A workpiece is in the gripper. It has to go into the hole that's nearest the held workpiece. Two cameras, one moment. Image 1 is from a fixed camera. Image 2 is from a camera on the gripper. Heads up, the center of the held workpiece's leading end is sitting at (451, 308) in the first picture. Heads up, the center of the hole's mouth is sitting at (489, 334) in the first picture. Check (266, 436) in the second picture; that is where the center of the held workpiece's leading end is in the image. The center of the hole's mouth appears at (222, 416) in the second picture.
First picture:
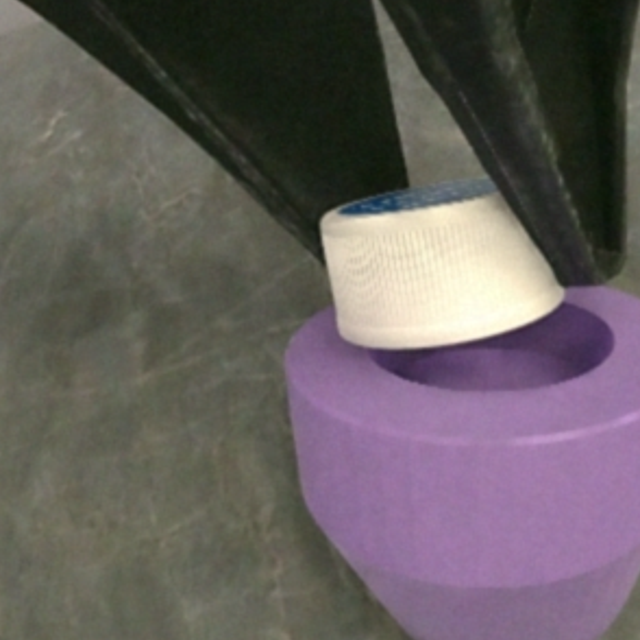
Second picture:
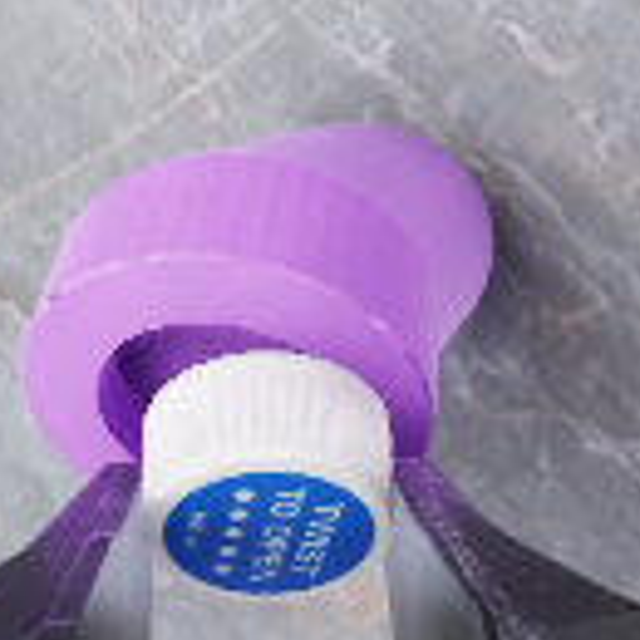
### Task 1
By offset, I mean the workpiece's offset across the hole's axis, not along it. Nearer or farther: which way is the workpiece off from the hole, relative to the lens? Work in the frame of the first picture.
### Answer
Farther
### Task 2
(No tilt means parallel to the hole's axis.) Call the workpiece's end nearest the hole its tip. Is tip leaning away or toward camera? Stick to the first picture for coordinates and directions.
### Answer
toward
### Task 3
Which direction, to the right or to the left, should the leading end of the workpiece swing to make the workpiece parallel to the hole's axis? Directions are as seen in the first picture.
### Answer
Left
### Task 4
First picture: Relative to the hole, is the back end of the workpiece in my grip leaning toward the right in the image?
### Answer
No
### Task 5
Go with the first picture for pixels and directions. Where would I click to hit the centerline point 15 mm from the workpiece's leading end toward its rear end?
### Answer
(432, 198)
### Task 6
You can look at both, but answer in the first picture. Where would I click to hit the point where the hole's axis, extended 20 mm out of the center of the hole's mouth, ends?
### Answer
(487, 183)
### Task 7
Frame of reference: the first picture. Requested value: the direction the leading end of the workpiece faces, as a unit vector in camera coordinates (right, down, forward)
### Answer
[0.17, 0.95, 0.25]
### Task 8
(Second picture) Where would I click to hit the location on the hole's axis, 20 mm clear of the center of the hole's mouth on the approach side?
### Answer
(194, 543)
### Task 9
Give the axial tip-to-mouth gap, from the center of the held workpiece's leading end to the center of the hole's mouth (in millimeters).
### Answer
2.5 mm
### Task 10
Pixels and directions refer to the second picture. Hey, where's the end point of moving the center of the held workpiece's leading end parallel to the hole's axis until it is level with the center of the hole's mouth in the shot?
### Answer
(269, 421)
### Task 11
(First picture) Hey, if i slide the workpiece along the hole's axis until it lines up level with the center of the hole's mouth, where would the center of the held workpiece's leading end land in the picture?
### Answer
(451, 325)
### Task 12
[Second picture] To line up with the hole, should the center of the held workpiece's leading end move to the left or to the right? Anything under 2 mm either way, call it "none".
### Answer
Left
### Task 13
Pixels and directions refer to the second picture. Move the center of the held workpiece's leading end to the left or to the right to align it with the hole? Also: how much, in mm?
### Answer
Left, 5.9 mm
